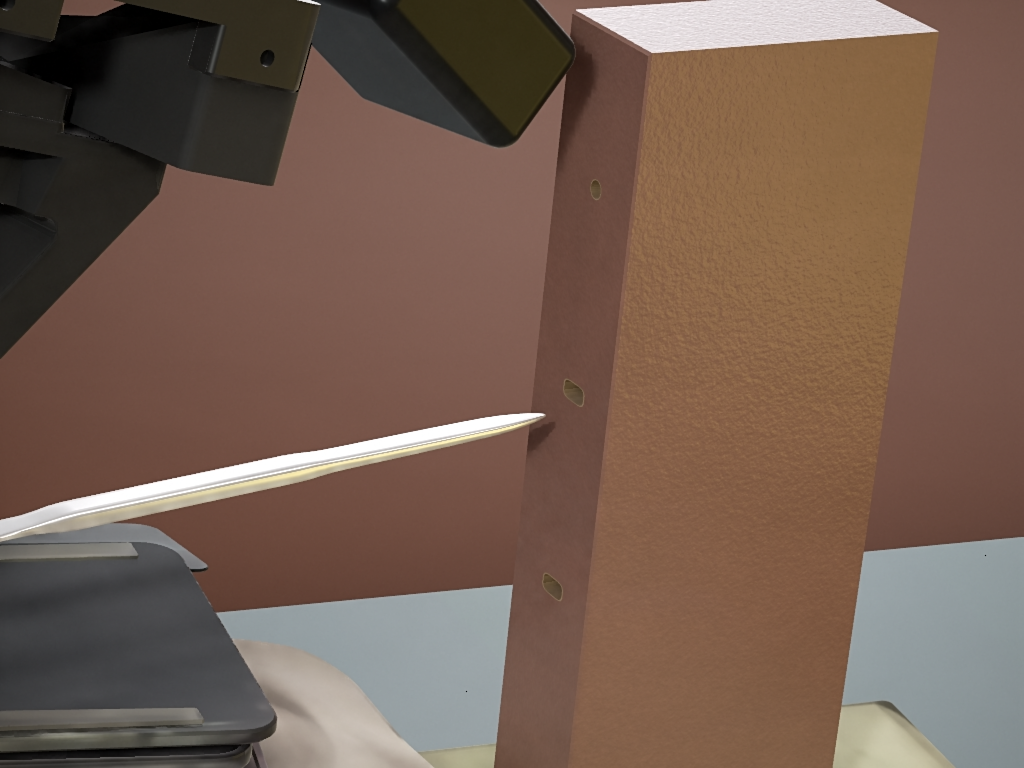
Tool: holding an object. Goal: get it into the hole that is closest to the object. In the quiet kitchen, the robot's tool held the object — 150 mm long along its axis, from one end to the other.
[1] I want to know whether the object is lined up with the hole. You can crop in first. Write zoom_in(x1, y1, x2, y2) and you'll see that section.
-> zoom_in(420, 300, 640, 520)
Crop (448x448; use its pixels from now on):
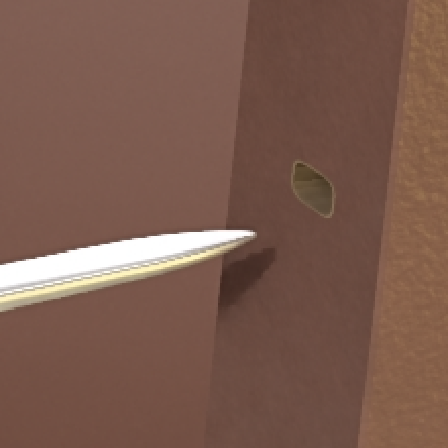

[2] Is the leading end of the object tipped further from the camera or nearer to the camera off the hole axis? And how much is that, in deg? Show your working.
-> Leading end at [253, 234]
20 mm back along its center line: [67, 273]
If it were straight, that would be at [50, 260]
The difference has a component of 13.0 px nearer to the camera
At about 5.59 px/mm, that's 13.0 / 5.59 = 2.3 mm
Its back end leans asin(2.3 / 20) = 7° that way, so its leading end points further from the camera
Answer: 7° further

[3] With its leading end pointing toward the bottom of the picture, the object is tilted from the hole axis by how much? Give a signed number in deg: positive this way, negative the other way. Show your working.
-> Leading end at [253, 234]
20 mm back along its center line: [67, 273]
If it were straight, that would be at [50, 260]
The difference has a component of 15.0 px toward the bottom of the picture
At about 11.8 px/mm, that's 15.0 / 11.8 = 1.3 mm
Its back end leans asin(1.3 / 20) = 4° that way, so its leading end points toward the top of the picture
Answer: -4

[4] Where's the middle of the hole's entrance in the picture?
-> [313, 188]

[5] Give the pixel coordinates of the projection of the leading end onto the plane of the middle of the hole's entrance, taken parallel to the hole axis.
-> [317, 225]
